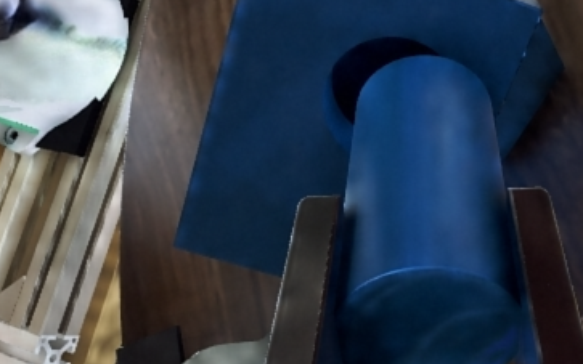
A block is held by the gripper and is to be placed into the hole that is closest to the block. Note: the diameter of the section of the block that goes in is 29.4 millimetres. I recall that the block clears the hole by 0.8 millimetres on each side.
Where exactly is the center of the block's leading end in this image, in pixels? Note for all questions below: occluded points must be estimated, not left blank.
(424, 113)
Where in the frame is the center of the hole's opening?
(393, 105)
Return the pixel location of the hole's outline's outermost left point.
(322, 100)
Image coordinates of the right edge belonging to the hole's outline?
(462, 109)
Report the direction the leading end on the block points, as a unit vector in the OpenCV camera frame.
[-0.06, -0.61, 0.79]
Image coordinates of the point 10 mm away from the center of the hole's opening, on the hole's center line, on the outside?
(391, 121)
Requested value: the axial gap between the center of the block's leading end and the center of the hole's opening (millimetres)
4
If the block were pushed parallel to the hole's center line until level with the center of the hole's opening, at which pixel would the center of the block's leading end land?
(424, 107)
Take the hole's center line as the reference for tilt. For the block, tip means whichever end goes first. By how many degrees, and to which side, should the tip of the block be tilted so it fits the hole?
2° to the right
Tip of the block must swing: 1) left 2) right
2
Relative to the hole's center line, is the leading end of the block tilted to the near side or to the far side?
near side
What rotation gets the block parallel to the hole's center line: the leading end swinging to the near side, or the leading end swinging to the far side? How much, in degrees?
14 degrees to the far side
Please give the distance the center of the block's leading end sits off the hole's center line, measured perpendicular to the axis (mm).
7
